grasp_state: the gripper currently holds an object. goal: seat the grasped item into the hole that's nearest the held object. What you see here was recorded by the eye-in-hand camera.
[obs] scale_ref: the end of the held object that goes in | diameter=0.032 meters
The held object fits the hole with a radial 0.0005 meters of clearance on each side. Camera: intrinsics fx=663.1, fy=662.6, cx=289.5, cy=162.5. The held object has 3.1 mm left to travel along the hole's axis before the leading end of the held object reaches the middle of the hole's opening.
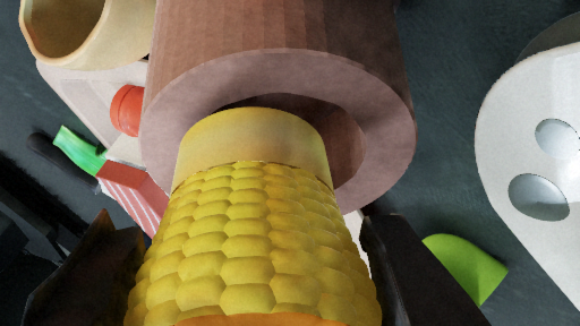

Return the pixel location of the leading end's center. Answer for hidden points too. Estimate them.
(252, 152)
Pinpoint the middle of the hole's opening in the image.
(278, 154)
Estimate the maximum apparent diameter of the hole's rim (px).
177 px
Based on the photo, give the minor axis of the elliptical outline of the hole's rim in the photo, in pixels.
110 px
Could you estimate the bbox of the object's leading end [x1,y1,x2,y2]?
[179, 104, 325, 193]
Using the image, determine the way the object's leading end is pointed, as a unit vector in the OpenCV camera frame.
[-0.04, -0.80, 0.60]
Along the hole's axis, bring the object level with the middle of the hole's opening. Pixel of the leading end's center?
(252, 139)
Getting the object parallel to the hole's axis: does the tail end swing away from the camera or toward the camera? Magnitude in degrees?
Toward, 1 degree
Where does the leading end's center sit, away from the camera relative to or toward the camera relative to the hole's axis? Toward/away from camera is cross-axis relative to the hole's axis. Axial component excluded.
Toward
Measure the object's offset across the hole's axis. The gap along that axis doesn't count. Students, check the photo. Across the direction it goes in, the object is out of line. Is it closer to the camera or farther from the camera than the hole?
Closer
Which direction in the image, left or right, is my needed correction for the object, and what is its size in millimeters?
Right, 4.9 mm
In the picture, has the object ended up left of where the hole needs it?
Yes
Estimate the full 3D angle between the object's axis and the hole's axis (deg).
1 degree
